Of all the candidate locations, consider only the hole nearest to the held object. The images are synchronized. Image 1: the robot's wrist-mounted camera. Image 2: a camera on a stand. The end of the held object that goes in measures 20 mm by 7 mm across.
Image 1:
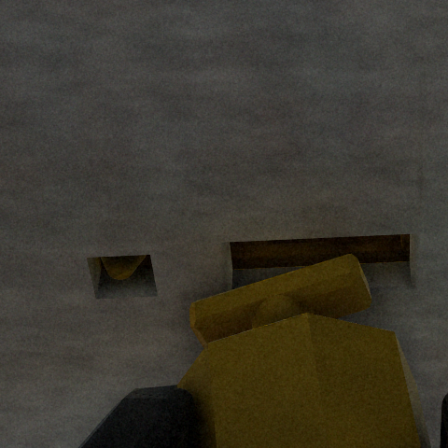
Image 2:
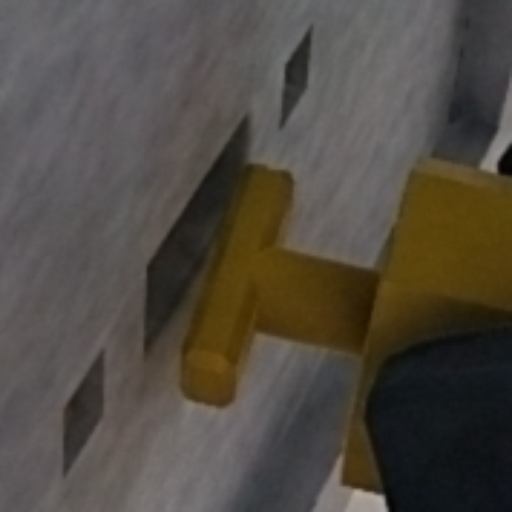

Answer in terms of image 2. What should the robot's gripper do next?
Swing the held object's tail end 3° toward the bottom of the picture and 7° to the near side, pivoting on its leading end. Roll it 14° clockwise, as seen from its tail end. Move the held object 3 mm toward the top of the picture and 4 mm to the far side. Then slide it straight in.
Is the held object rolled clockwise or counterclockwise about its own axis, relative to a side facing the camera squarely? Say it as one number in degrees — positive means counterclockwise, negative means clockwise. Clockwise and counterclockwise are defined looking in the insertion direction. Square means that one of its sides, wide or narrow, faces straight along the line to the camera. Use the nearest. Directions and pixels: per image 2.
-34
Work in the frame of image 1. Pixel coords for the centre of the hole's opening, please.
(320, 268)
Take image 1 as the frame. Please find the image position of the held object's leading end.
(278, 289)
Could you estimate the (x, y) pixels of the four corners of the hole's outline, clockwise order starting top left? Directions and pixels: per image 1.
(225, 246), (412, 237), (411, 288), (231, 297)
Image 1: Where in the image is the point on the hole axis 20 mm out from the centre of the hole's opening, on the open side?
(324, 412)
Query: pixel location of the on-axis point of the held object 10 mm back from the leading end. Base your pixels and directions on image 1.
(289, 362)
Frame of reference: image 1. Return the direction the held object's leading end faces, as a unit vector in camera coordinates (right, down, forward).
[-0.19, -0.65, 0.73]
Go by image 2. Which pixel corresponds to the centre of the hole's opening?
(200, 228)
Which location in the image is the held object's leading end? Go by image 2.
(211, 276)
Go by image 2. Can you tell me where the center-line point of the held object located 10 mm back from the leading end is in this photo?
(334, 306)
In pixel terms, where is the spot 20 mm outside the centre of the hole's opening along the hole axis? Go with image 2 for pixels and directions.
(436, 296)
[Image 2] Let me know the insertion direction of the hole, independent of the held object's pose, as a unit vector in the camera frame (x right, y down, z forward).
[-0.94, -0.27, 0.20]
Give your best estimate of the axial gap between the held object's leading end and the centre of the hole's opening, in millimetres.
3
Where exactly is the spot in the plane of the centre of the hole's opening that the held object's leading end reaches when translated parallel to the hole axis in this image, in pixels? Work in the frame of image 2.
(177, 266)
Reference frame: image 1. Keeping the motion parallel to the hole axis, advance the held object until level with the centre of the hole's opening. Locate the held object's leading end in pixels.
(279, 271)
